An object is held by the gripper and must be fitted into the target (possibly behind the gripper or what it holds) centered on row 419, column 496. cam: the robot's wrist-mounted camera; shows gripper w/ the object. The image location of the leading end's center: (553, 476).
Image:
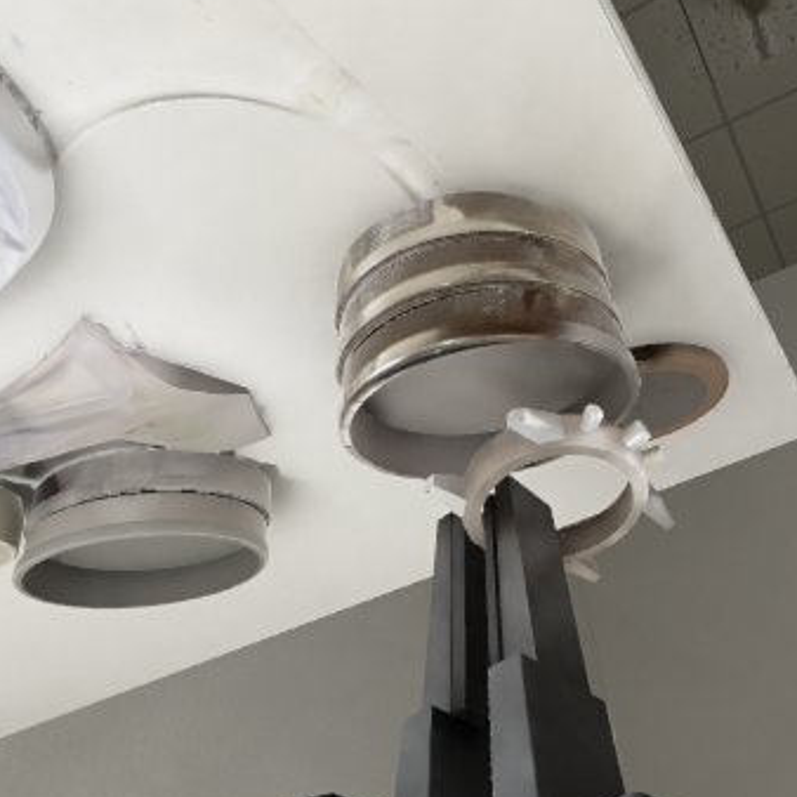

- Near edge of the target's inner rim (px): (480, 346)
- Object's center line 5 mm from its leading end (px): (556, 494)
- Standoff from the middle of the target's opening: 16 mm
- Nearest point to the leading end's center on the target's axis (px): (506, 484)
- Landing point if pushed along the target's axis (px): (540, 412)
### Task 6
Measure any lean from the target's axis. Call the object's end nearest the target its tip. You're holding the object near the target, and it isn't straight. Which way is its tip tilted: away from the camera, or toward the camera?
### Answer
away
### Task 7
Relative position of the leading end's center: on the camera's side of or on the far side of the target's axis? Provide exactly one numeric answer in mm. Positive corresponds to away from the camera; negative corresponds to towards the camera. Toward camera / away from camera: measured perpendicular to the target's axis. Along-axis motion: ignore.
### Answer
1
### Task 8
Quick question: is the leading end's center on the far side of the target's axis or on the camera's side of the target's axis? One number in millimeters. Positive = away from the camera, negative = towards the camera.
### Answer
1
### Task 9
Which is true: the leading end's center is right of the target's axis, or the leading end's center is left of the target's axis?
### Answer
Right
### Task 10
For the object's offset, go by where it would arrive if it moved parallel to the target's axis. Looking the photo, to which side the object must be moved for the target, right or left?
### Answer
Left
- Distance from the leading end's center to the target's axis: 10 mm
